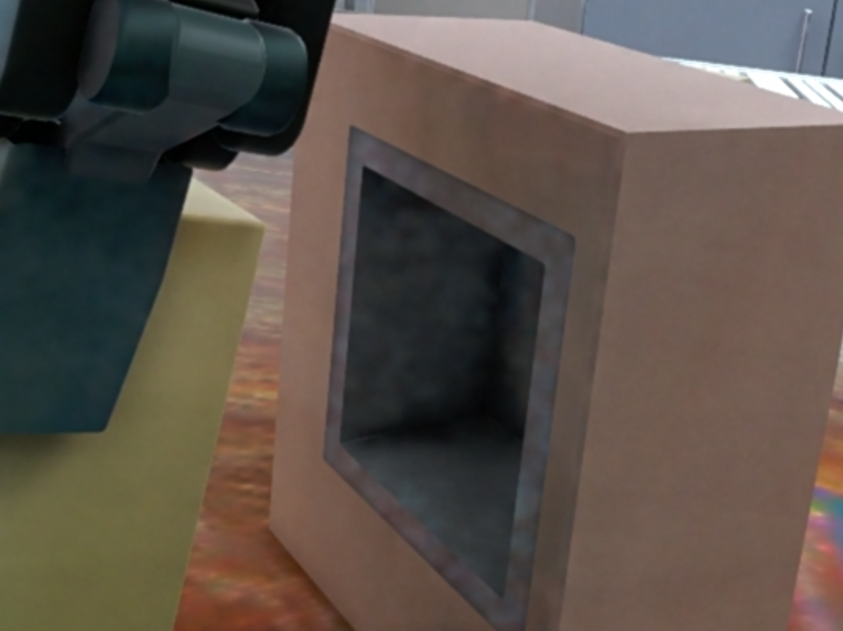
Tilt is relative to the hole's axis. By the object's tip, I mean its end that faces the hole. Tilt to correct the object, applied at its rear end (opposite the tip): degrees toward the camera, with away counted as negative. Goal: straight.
-5.5°

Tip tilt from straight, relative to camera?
5.5° away from the camera.

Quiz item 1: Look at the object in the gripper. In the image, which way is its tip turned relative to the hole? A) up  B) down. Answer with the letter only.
B

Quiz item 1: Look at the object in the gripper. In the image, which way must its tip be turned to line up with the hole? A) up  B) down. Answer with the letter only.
A

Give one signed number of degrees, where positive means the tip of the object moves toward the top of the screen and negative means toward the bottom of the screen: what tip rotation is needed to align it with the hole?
9.1

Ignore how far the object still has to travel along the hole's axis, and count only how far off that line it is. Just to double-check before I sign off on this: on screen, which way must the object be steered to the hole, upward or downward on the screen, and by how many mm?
Downward, 9.2 mm

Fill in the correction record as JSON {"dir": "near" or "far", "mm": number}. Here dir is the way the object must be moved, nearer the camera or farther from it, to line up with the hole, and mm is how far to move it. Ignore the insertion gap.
{"dir": "far", "mm": 6.1}

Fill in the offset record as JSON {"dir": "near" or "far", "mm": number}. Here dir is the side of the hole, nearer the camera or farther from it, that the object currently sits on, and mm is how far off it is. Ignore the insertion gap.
{"dir": "near", "mm": 6.1}
